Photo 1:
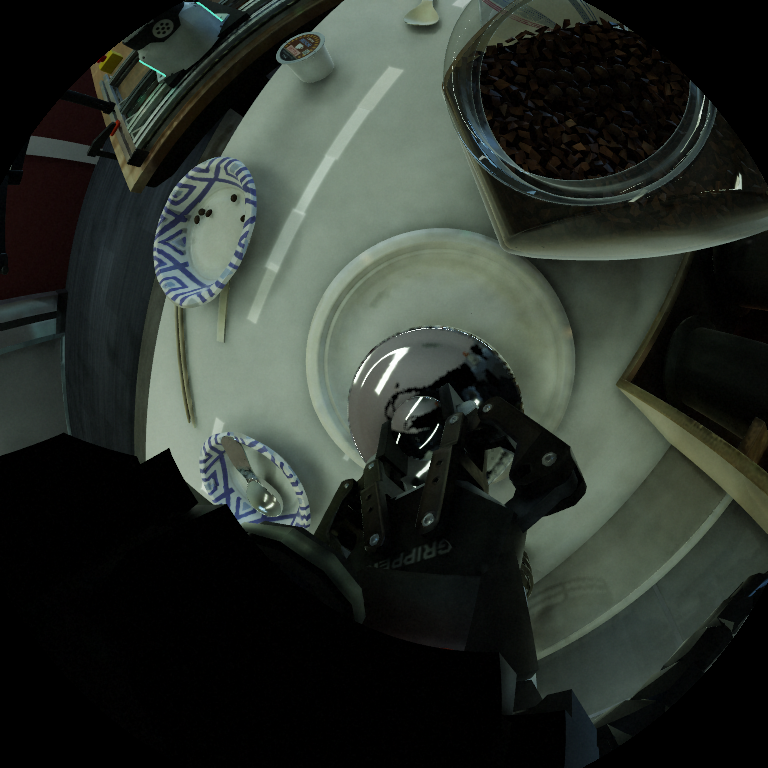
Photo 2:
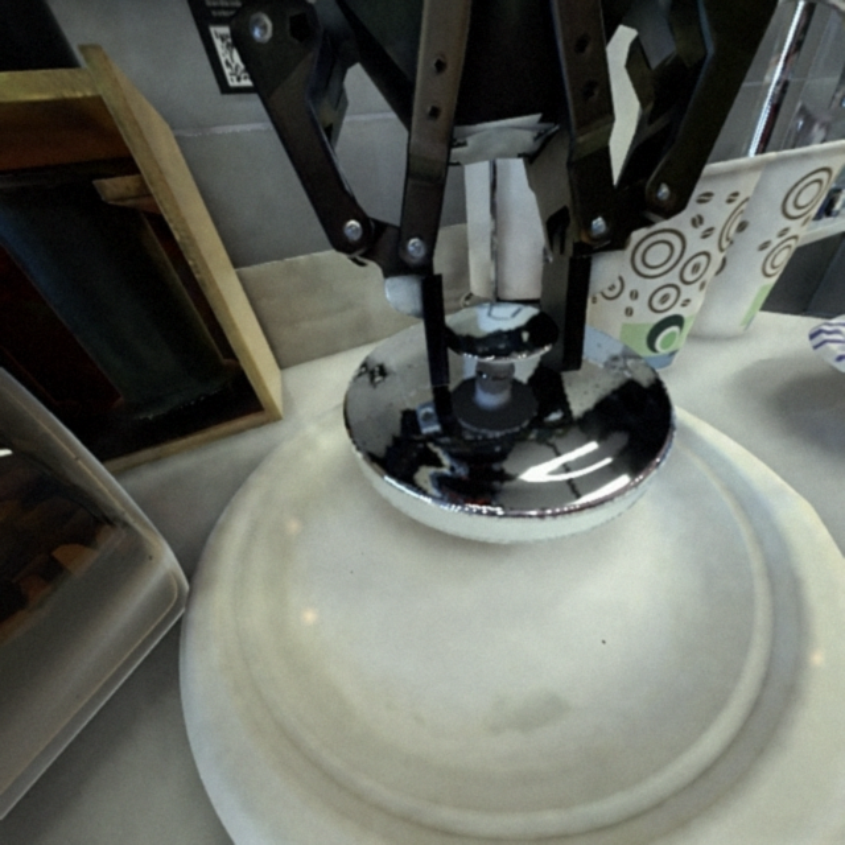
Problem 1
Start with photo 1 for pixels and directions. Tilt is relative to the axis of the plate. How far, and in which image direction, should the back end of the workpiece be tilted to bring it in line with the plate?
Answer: 9° to the right
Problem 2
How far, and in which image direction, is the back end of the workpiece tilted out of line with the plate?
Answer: 9° to the left
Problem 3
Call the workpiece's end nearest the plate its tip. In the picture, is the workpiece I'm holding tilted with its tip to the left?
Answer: No
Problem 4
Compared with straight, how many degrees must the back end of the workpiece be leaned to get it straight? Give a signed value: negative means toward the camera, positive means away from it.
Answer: +7°
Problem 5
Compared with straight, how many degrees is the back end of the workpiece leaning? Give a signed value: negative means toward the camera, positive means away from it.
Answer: -7°
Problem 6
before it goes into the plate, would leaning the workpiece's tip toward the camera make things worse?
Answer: no
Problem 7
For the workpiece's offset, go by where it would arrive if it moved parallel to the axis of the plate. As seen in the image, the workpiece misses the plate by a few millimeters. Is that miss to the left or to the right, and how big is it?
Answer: To the left, 2.7 mm
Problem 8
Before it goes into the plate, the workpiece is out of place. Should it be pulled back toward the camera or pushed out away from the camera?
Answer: Pulled back
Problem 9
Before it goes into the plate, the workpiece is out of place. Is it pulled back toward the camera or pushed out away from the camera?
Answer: Pushed out
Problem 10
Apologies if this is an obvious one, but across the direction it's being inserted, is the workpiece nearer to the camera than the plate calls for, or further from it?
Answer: further
